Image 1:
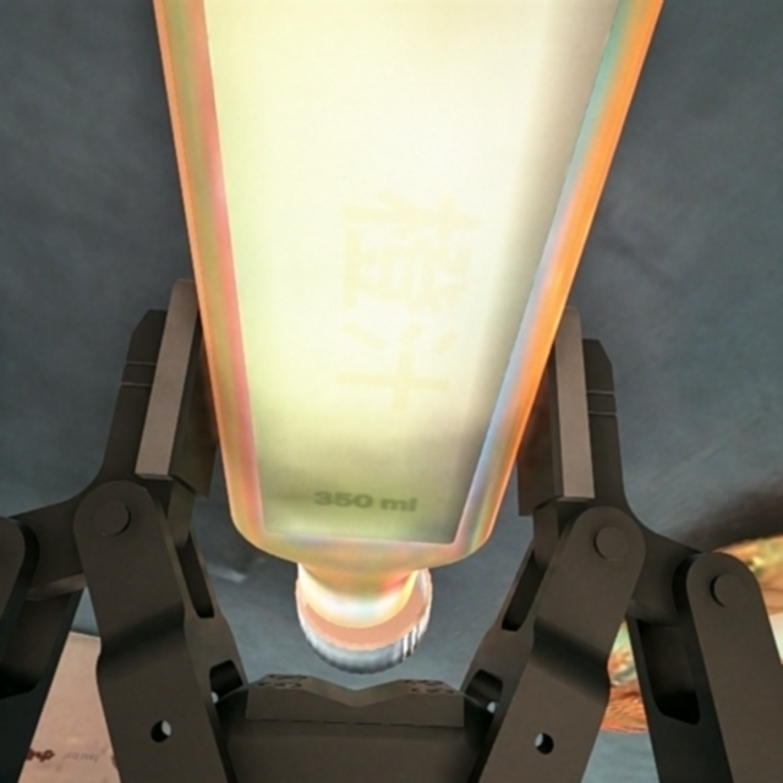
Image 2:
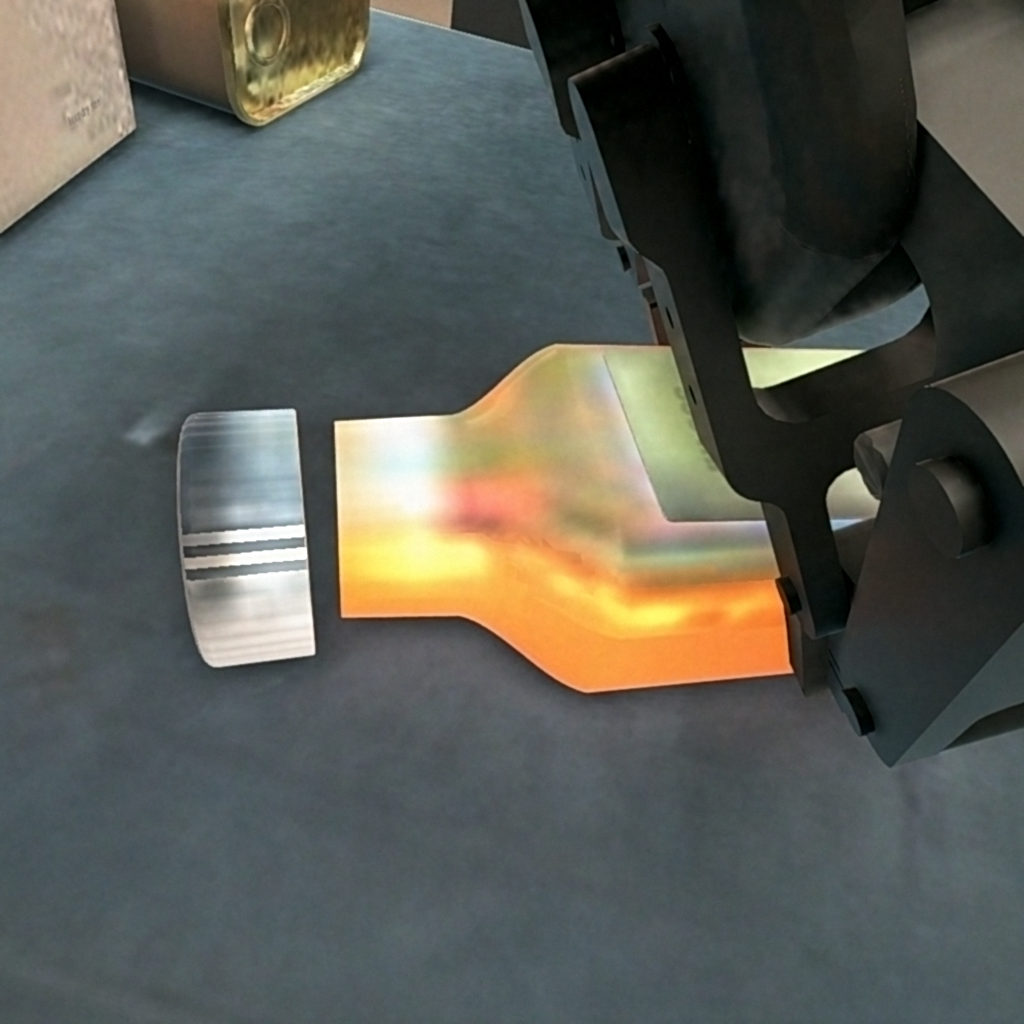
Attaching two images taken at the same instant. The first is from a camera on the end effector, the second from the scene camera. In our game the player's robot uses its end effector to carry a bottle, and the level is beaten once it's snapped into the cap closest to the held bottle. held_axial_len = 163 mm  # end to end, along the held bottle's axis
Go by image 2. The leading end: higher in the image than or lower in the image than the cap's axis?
Higher

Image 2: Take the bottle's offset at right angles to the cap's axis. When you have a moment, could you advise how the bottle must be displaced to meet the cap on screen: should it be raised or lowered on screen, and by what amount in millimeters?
Lowered, 1.6 mm

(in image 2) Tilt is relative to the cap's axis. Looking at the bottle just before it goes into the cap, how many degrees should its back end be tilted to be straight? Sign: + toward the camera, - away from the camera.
-2°

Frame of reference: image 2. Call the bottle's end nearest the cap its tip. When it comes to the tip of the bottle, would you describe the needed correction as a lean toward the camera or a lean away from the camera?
Toward

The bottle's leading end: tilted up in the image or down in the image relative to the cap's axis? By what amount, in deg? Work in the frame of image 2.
Up, 3°

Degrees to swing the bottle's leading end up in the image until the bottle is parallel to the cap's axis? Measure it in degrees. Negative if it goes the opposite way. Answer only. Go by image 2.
-3

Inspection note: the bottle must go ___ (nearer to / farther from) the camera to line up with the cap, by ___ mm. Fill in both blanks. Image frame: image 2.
Nearer to, 1.0 mm

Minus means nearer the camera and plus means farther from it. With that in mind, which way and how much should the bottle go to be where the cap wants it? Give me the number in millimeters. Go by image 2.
-1.0 mm
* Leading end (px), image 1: (357, 573)
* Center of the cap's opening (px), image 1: (363, 583)
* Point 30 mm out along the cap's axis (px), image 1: (363, 521)
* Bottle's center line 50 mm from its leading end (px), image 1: (367, 456)
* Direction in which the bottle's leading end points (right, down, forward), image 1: [-0.08, 0.75, 0.65]
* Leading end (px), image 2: (338, 519)
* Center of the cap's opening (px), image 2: (304, 531)
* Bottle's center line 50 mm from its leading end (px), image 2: (614, 509)
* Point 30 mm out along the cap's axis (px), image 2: (480, 516)
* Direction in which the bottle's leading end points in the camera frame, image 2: [-0.97, 0.03, -0.23]
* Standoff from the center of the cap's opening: 5.6 mm
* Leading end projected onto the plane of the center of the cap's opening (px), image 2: (304, 522)
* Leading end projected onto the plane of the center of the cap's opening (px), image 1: (357, 584)
